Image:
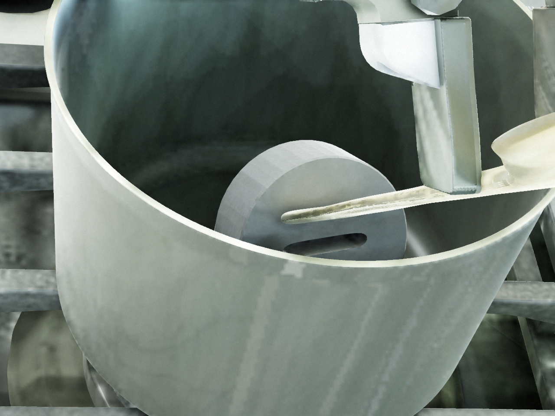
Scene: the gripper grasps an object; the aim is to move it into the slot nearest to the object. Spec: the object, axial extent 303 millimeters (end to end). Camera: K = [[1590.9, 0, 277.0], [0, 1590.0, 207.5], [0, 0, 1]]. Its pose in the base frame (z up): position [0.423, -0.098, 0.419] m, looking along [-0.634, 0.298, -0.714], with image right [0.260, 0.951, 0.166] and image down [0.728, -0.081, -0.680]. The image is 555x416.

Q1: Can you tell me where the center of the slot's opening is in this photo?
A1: x=325, y=245

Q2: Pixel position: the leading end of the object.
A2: x=322, y=213

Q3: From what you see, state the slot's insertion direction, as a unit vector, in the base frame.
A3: [-0.85, -0.07, -0.52]

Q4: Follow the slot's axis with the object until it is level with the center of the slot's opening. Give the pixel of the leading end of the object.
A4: x=317, y=211

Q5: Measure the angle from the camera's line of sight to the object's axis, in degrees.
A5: 16°

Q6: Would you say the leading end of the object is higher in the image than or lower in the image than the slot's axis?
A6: Higher

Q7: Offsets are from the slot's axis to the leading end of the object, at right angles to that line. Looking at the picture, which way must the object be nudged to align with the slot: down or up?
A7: Down

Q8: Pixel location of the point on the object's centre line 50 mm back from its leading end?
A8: x=368, y=201

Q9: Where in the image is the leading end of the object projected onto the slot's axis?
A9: x=329, y=248

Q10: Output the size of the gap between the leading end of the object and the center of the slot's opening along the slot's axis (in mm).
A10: 3 mm

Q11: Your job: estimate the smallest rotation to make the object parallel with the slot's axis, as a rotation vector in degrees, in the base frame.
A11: [-5, 20, 5]

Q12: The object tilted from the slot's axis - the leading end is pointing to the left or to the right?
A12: Right

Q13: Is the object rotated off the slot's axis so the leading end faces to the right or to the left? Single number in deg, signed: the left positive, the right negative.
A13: -7

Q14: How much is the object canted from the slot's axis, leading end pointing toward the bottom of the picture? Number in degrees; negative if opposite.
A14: 20

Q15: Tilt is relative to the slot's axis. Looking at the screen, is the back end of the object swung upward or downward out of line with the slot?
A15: upward

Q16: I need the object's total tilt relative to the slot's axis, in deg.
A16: 21°
